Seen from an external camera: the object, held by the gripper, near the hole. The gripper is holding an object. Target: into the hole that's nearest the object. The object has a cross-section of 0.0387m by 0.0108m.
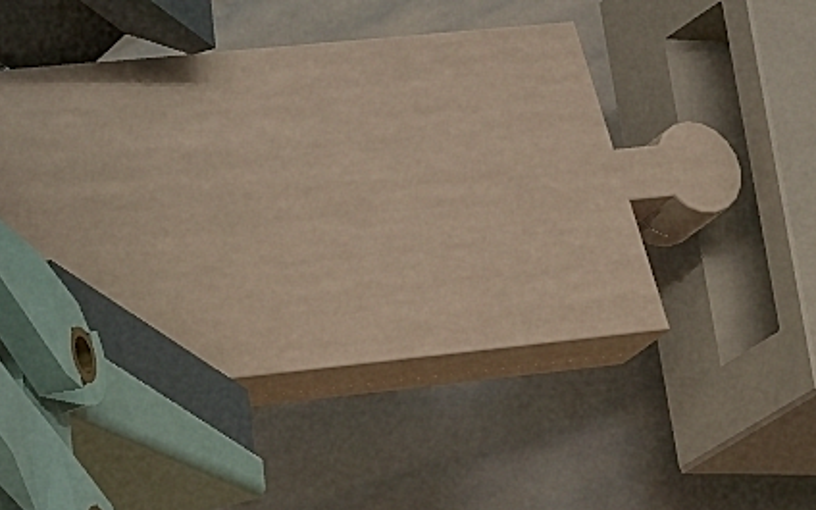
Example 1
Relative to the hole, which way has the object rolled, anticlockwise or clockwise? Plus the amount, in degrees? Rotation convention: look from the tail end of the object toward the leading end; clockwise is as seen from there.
Anticlockwise, 3°
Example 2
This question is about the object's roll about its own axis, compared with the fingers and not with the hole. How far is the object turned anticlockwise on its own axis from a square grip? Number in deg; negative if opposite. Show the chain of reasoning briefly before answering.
Across its leading end, its midline runs from (705, 150) to (725, 210)
Square in the fingers, that would run from (706, 149) to (724, 211)
So it's rolled about 2° anticlockwise
Answer: 2
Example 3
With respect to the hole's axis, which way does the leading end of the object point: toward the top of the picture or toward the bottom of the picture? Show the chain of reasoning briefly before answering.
Leading end at (715, 180)
50 mm back along its center line: (363, 215)
If it were straight, that would be at (349, 169)
The difference has a component of 45.9 px toward the bottom of the picture
At about 8.81 px/mm, that's 45.9 / 8.81 = 5.2 mm
Its tail end leans asin(5.2 / 50) = 6° that way, so its leading end points toward the top of the picture
Answer: Up
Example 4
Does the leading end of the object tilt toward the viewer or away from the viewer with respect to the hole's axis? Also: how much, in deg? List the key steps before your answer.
If it were straight, the object would be seen about 56° from end-on
It's seen about 53° from end-on
Its tail end leans 56 - 53 = 3° toward the viewer, so its leading end points away from the viewer
Answer: Away, 3°
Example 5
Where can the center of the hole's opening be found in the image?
(721, 183)
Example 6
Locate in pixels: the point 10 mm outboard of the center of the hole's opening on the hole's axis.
(649, 181)
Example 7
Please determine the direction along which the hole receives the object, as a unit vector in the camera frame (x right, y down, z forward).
[0.85, 0.00, 0.52]
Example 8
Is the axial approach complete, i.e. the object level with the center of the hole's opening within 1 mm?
Yes
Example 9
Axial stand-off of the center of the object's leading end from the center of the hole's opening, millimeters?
0.9 mm
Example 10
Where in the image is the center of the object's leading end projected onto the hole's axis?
(714, 183)
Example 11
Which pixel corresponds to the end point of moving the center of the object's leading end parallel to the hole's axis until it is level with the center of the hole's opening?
(721, 180)
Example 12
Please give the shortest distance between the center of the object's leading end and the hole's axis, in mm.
0.3 mm
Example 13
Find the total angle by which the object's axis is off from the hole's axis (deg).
7°
